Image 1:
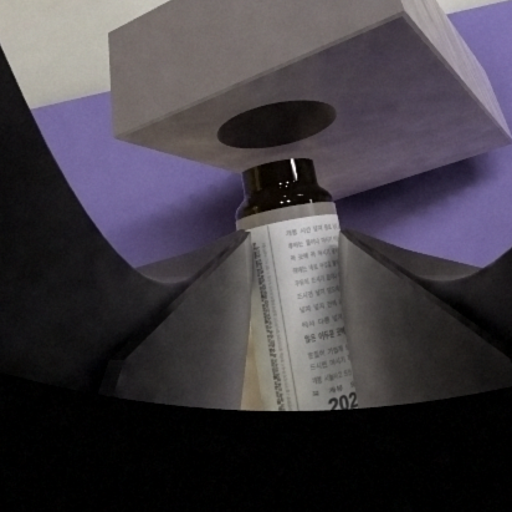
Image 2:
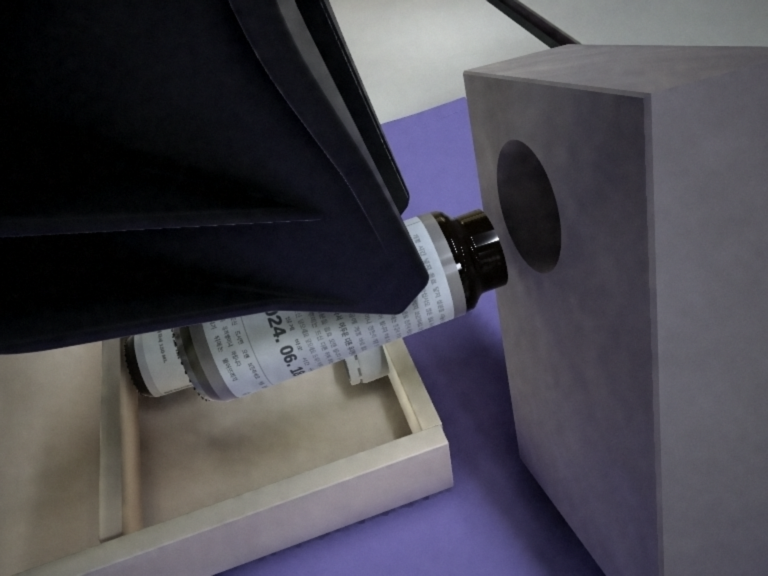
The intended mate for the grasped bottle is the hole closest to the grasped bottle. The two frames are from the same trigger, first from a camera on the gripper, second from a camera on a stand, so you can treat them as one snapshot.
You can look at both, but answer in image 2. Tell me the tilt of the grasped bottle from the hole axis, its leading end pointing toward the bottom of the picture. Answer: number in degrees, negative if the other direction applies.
-3
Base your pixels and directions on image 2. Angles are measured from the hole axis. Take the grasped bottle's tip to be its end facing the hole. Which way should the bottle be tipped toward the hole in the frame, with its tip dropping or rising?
dropping
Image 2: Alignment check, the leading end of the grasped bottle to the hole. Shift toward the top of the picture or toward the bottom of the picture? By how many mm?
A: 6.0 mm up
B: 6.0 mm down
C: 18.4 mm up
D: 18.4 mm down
A
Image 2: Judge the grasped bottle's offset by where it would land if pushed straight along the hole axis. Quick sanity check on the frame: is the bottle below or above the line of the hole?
Below
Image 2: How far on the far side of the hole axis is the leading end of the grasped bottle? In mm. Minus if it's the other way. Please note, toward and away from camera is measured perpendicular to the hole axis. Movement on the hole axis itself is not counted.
10.0
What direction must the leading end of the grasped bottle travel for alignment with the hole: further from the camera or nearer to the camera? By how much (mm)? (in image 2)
nearer, 10.0 mm
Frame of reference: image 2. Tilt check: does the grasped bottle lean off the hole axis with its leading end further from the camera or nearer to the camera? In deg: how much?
nearer, 5°
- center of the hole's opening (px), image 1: [277, 126]
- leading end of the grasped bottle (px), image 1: [277, 168]
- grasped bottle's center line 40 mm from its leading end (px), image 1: [309, 348]
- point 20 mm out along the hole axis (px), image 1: [294, 211]
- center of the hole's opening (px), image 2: [526, 207]
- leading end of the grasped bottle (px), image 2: [490, 247]
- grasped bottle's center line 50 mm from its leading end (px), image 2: [279, 324]
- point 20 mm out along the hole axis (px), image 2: [437, 233]
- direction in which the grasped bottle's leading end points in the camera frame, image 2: [0.94, -0.34, 0.06]
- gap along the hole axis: 6.5 mm
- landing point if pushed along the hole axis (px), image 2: [517, 239]
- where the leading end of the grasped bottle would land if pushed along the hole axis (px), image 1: [272, 143]
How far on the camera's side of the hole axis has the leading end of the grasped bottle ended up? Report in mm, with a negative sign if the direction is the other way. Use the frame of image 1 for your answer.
-11.5
